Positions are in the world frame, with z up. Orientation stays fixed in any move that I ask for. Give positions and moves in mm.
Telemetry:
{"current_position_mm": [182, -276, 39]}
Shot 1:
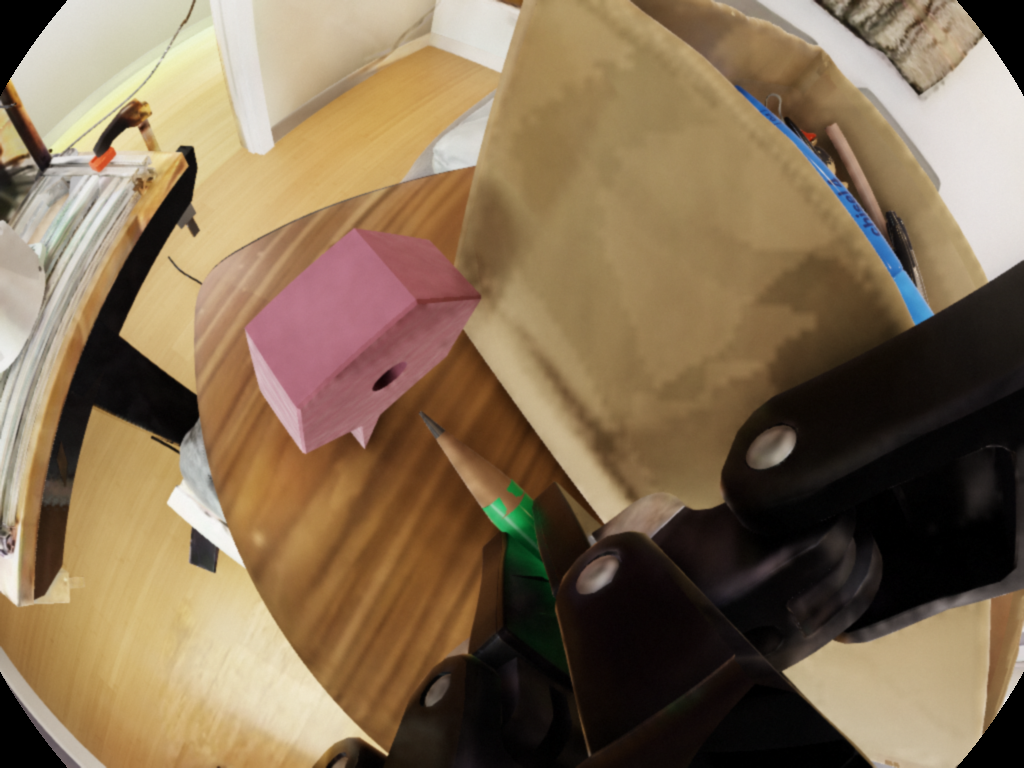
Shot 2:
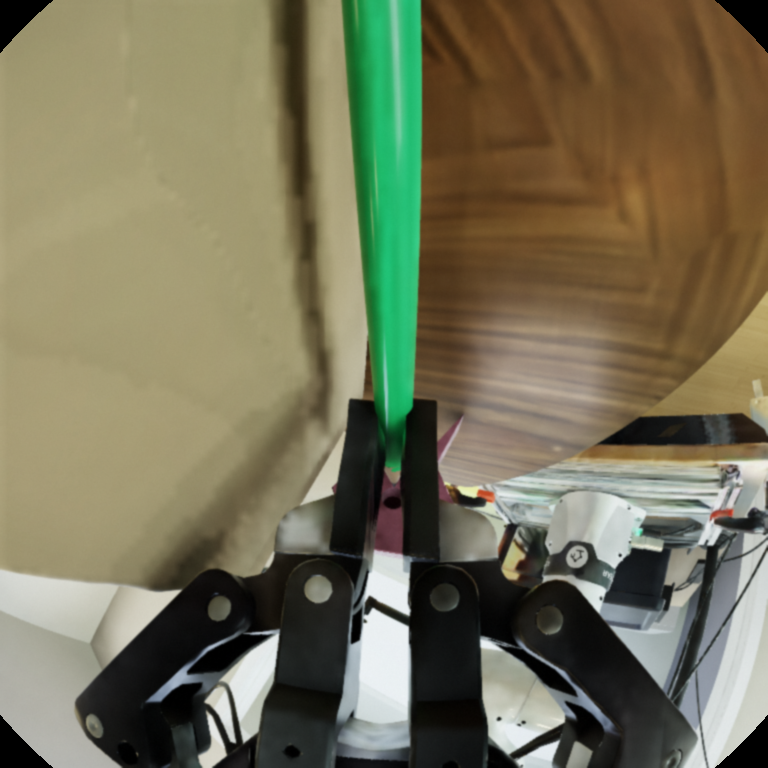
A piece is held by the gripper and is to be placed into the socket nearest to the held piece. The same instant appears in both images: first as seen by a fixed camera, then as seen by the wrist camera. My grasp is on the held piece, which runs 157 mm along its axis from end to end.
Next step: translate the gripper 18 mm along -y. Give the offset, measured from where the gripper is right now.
[0, -18, 0]
